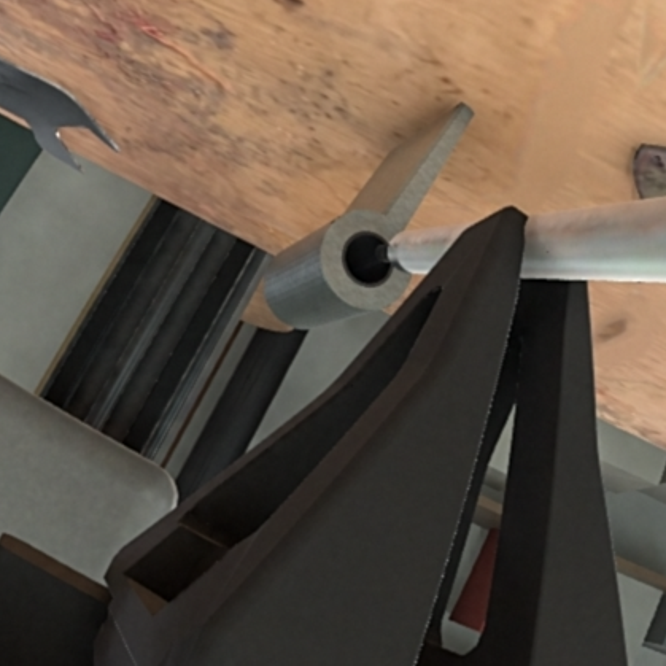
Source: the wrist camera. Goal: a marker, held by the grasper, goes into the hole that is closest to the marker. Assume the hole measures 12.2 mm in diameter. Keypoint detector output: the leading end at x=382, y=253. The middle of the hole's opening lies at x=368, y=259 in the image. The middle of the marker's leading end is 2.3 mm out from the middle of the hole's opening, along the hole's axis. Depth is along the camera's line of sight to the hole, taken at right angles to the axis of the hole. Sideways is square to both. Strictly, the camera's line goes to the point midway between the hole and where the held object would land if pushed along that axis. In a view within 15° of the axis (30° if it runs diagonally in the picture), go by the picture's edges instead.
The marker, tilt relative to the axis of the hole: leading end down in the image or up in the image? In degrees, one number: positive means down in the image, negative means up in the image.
-6
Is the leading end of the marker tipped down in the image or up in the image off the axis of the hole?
up
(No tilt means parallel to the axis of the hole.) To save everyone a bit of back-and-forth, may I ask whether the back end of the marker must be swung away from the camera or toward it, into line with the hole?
Away
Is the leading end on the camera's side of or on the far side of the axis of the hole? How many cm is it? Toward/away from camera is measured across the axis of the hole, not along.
0.3 cm to the far side
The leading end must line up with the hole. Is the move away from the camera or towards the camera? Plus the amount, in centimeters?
0.3 cm towards
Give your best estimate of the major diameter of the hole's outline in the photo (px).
50
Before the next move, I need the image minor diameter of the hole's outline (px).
45
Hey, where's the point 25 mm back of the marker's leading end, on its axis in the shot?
x=415, y=251
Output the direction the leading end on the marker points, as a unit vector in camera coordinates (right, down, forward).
[-0.18, 0.04, 0.98]
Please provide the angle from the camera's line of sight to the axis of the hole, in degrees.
26
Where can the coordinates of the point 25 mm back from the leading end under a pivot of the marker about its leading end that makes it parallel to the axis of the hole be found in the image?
x=431, y=231
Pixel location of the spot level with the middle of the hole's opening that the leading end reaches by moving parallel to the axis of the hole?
x=378, y=254
